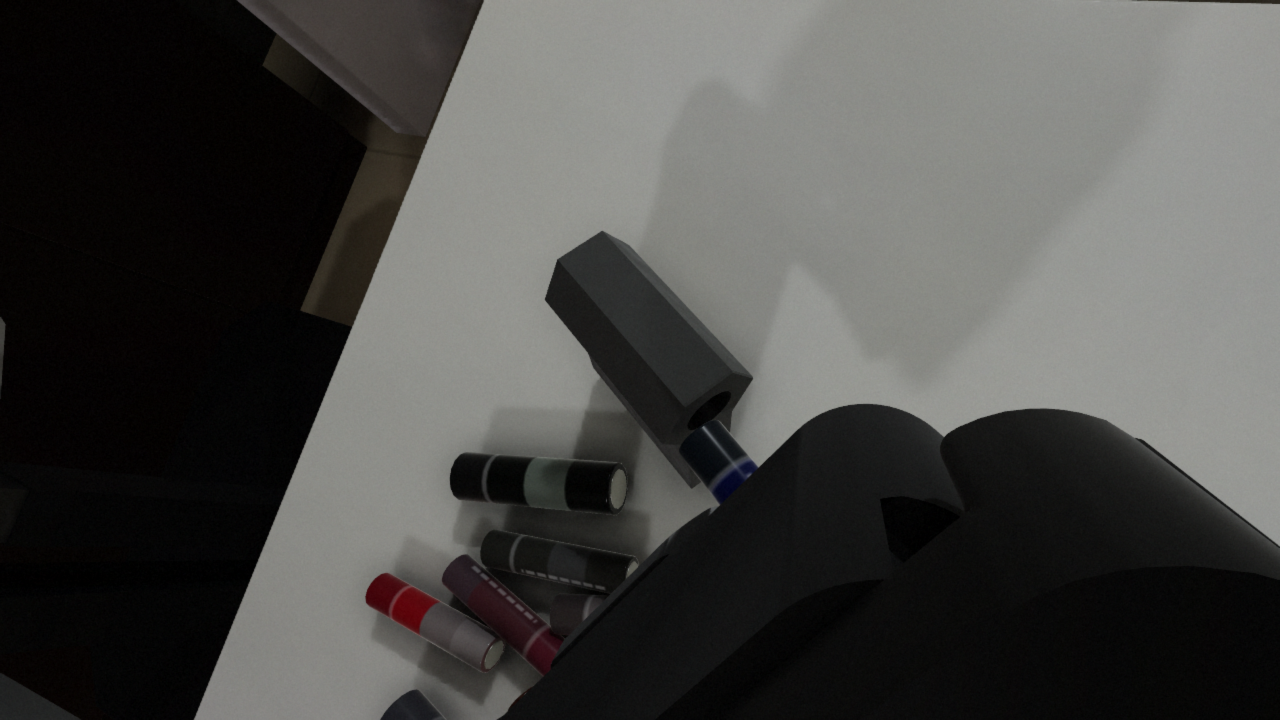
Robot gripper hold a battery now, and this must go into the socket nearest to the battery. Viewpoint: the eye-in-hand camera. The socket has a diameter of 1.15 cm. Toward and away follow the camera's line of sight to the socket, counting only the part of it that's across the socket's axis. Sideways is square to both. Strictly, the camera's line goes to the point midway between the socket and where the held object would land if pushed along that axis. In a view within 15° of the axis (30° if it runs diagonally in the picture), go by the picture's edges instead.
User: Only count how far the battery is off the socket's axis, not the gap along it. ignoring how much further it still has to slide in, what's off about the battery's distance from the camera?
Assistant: it's too close
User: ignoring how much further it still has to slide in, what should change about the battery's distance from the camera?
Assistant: make it farther
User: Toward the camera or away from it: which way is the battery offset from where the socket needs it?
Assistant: Toward
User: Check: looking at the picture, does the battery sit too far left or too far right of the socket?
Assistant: Too far left
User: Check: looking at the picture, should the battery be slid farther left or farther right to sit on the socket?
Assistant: Farther right
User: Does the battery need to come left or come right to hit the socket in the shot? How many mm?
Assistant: Right, 5.0 mm
